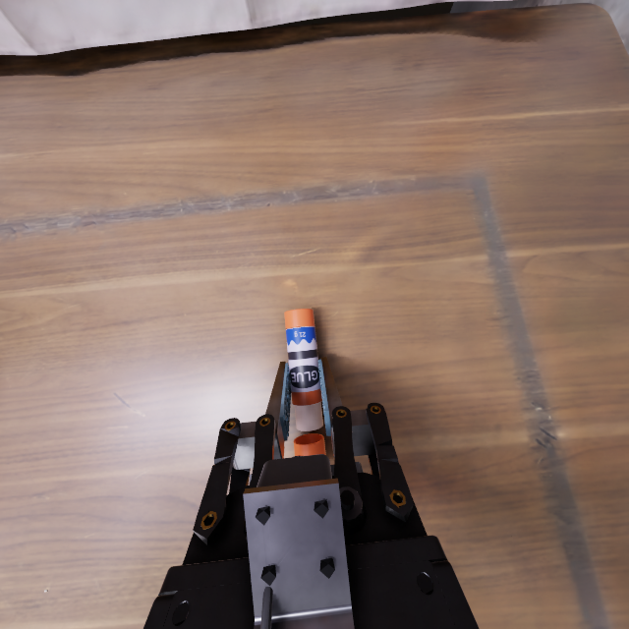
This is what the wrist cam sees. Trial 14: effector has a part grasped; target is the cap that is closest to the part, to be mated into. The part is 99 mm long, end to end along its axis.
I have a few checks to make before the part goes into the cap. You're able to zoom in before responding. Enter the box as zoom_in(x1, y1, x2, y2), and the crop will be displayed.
zoom_in(220, 310, 390, 480)
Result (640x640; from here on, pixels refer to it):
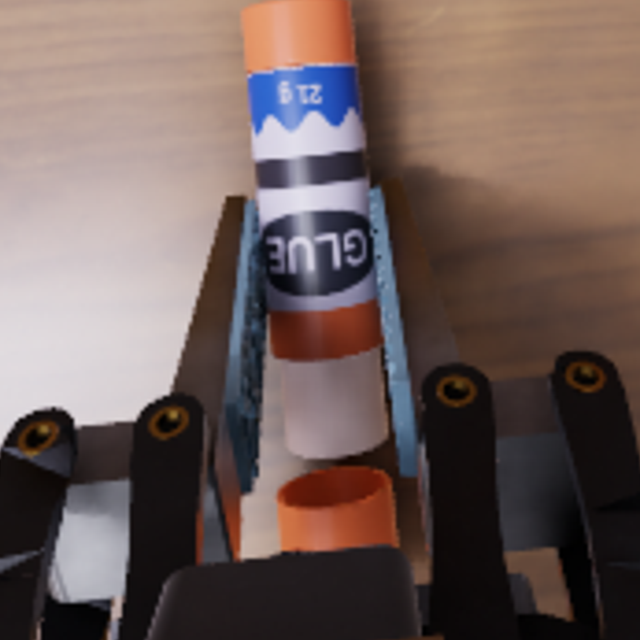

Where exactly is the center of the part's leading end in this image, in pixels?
(337, 438)

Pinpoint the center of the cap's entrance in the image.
(333, 486)

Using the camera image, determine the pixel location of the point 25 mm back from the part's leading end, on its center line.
(326, 323)

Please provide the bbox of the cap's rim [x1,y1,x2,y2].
[281, 468, 384, 507]

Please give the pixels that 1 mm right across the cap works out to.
4.5

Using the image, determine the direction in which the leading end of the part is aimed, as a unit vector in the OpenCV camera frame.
[0.10, 0.99, -0.13]

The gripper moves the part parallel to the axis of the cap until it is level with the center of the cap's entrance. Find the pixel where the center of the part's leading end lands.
(342, 488)

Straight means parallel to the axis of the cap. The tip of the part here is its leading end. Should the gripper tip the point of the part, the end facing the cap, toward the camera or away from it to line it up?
Toward the camera

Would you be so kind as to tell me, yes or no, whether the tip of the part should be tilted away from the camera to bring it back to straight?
No

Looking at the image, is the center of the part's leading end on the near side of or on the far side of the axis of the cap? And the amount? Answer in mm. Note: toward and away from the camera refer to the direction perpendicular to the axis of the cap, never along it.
Can't tell exactly from this view: probably between 8 mm to the near side and 2 mm to the far side. I'd look again from closer, or from another side.
